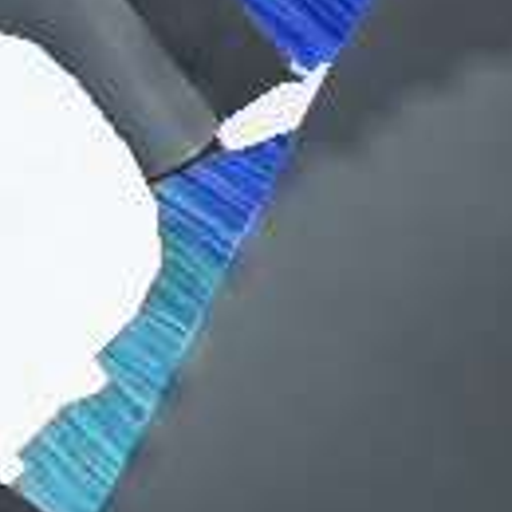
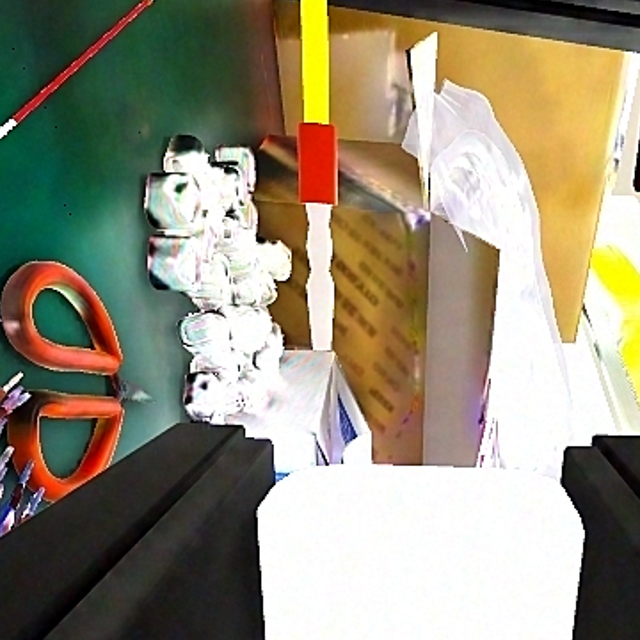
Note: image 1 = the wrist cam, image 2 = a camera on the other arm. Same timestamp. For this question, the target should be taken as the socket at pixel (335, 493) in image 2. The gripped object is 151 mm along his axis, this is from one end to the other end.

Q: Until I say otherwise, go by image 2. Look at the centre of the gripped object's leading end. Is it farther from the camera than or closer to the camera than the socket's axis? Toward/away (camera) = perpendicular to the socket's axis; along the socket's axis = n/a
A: Farther

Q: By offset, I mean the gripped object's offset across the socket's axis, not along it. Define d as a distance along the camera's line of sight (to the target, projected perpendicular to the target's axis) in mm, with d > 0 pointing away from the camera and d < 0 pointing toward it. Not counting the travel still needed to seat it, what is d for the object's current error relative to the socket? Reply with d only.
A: 3.3
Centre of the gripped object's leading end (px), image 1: (229, 136)
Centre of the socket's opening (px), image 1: (46, 172)
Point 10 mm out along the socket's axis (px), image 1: (150, 119)
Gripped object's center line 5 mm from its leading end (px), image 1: (288, 106)
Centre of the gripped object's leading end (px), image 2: (321, 349)
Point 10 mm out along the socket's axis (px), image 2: (332, 386)
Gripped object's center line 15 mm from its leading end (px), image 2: (317, 163)
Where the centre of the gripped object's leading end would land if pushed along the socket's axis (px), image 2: (325, 482)
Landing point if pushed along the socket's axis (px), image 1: (92, 203)

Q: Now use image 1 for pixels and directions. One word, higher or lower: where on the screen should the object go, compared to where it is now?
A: higher

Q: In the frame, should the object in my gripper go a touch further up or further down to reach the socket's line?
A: up
